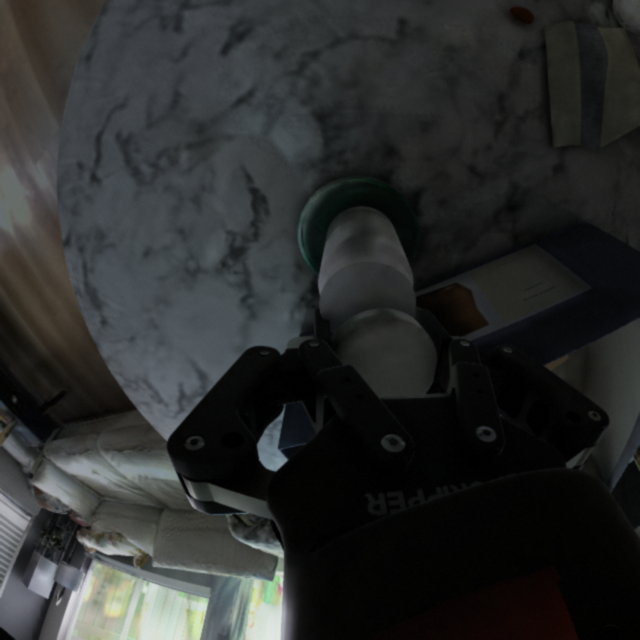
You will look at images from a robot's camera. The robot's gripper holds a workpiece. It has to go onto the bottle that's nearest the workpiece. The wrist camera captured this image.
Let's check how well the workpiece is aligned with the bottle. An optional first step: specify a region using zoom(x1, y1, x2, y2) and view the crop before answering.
zoom(270, 210, 510, 450)
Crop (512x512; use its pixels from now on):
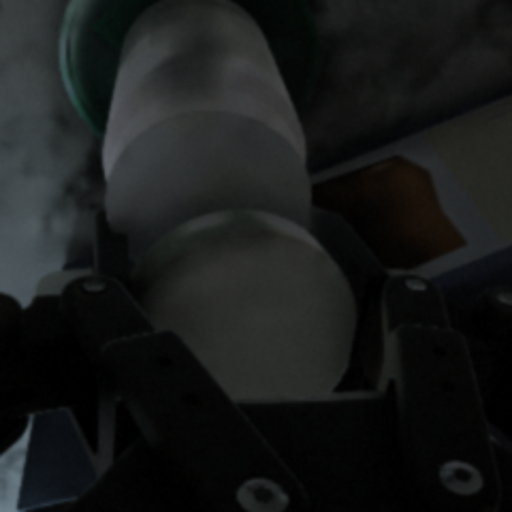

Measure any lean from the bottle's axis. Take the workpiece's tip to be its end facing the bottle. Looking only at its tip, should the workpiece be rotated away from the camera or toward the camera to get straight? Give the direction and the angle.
Toward the camera, 12°

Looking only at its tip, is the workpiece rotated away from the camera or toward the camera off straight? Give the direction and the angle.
Away from the camera, 12°

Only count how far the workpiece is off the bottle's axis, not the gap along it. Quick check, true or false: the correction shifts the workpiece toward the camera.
True

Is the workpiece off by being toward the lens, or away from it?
Away from the lens, 23.8 mm.

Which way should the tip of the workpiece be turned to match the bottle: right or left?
Right

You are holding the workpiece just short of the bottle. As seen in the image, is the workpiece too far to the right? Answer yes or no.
Yes

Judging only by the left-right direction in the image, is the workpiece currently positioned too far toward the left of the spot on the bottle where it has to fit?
No

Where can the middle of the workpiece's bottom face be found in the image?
(232, 316)

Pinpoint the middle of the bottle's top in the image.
(208, 206)

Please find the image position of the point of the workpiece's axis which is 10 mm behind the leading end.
(241, 338)

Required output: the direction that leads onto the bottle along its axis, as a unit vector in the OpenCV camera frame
[0.08, -0.56, 0.83]

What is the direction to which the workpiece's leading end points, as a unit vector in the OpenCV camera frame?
[-0.03, -0.35, 0.93]

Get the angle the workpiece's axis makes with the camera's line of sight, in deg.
30°

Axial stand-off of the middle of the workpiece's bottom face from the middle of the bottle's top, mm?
8.1 mm

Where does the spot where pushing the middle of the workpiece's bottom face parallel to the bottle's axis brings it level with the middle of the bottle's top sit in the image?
(229, 293)
